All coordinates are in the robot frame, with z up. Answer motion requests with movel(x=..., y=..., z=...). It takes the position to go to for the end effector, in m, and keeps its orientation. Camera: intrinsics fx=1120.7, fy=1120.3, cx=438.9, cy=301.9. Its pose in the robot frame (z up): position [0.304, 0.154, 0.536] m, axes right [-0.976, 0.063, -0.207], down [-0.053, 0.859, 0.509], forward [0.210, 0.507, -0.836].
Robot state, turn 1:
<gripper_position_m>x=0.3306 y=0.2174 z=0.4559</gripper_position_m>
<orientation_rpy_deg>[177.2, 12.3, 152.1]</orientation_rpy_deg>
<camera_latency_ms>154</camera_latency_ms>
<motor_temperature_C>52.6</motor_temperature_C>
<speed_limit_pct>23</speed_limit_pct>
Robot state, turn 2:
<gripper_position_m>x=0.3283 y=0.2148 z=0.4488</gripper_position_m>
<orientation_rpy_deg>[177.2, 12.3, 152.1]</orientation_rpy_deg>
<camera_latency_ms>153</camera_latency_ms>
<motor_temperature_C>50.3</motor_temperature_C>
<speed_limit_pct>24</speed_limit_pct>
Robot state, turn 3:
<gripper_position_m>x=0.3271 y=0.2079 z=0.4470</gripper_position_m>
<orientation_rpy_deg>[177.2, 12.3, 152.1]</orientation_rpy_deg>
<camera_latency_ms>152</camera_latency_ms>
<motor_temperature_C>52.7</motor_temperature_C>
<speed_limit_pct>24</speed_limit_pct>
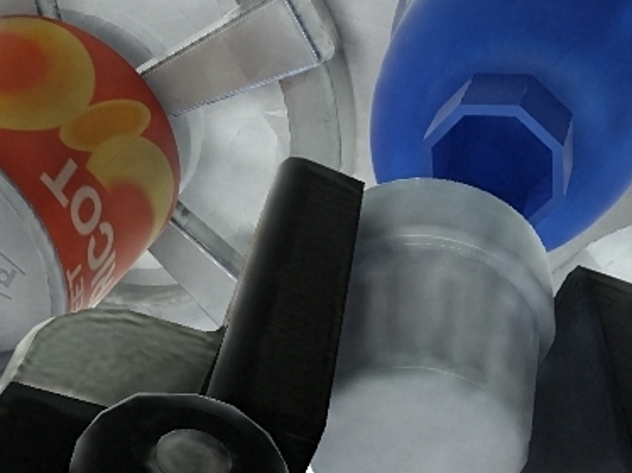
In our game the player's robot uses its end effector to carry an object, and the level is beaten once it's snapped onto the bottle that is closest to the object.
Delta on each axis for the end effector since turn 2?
x=-0.0012 y=-0.0069 z=-0.0018
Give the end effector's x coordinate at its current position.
0.3271 m
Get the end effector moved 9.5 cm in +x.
movel(x=0.4221, y=0.2079, z=0.4470)
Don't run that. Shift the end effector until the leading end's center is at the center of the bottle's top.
movel(x=0.3269, y=0.2120, z=0.4113)
